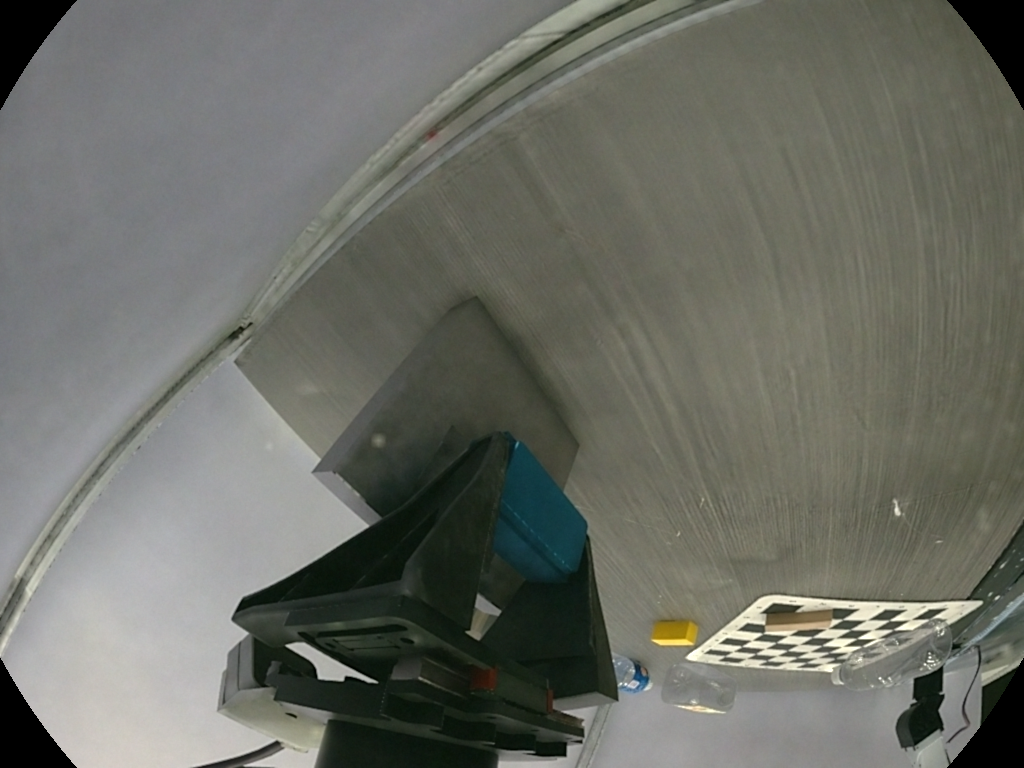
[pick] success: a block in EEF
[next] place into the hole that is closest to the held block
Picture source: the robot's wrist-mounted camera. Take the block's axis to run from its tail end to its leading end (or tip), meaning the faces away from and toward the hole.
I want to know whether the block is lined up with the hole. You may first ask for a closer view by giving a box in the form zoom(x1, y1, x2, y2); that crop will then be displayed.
zoom(310, 340, 610, 640)
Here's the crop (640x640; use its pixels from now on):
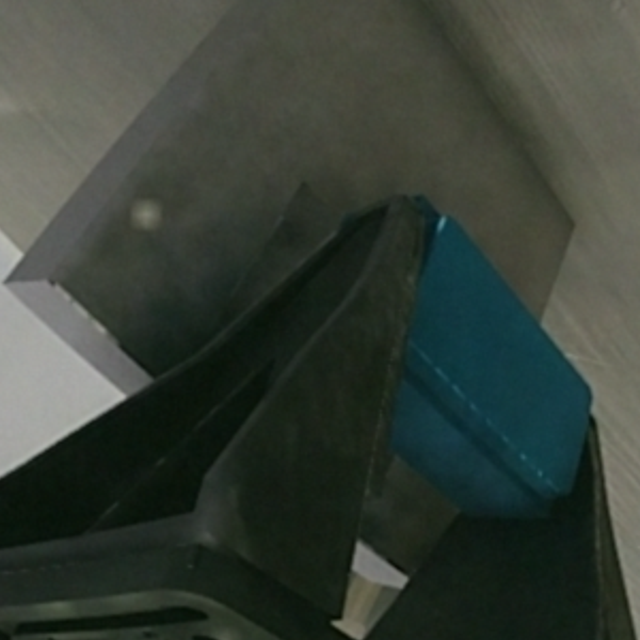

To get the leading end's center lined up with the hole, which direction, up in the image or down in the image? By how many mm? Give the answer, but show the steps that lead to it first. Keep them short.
Leading end at (411, 377), hole at (364, 355)
Gap along the axis ≈ 9.9 mm
Pushed straight in, it lands at (375, 377)
Its miss has a component of 21.9 px down in the image
Scale that way ≈ 4.82 px/mm
Offset = 21.9 / 4.82 = 4.5 mm
So: 4.5 mm up

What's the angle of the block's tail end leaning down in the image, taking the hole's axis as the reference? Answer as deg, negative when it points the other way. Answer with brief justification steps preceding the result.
Leading end at (411, 377)
20 mm back along its center line: (495, 368)
If it were straight, that would be at (493, 378)
The difference has a component of 9.3 px up in the image
At about 5.36 px/mm, that's 9.3 / 5.36 = 1.7 mm
Its tail end leans asin(1.7 / 20) = 5° that way, so its leading end points down in the image
So: -5

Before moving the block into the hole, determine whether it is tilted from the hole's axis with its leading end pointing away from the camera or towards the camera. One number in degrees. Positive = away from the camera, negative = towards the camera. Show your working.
If it were straight, the block would be seen about 48° from end-on
It's seen about 51° from end-on
Its tail end leans 51 - 48 = 3° away from the camera, so its leading end points towards the camera
So: -3
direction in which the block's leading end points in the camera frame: [-0.78, 0.28, 0.56]
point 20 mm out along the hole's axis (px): (440, 354)
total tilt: 5 degrees
